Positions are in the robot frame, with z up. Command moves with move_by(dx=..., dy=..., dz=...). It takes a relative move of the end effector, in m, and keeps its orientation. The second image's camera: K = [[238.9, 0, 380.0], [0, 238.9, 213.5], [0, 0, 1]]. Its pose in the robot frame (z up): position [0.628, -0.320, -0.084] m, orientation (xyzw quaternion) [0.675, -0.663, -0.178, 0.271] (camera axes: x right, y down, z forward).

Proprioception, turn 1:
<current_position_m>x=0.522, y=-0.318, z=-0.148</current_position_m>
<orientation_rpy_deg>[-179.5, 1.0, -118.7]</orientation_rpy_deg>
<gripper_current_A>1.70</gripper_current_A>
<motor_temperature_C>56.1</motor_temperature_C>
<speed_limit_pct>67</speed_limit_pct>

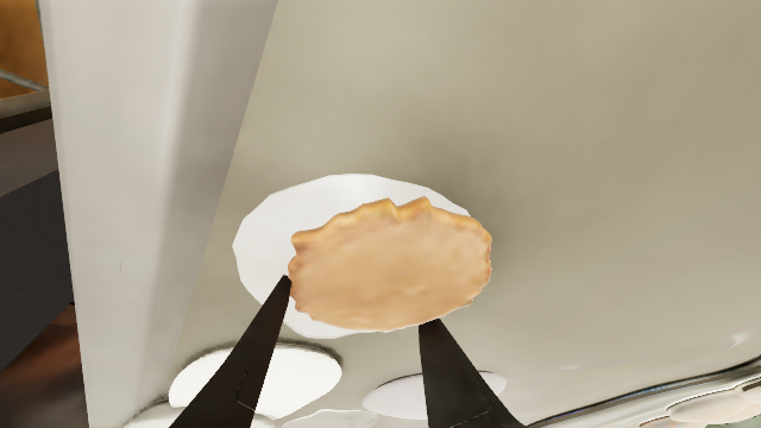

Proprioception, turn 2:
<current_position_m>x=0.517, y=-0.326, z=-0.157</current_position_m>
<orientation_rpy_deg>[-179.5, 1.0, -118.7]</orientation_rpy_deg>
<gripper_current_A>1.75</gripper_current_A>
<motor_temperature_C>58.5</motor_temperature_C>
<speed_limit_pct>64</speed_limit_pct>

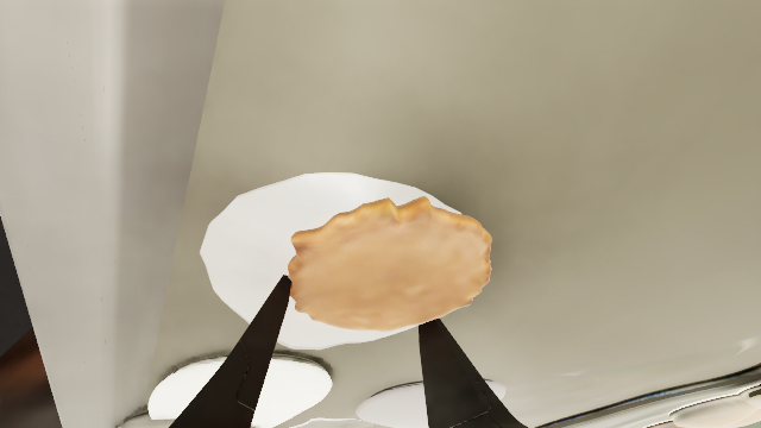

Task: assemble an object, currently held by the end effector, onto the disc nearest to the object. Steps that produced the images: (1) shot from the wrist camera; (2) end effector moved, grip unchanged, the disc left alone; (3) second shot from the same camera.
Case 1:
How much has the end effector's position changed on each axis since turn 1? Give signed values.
x=-0.005, y=-0.008, z=-0.009
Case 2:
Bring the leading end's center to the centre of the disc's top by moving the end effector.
move_by(dx=-0.018, dy=0.019, dz=-0.007)
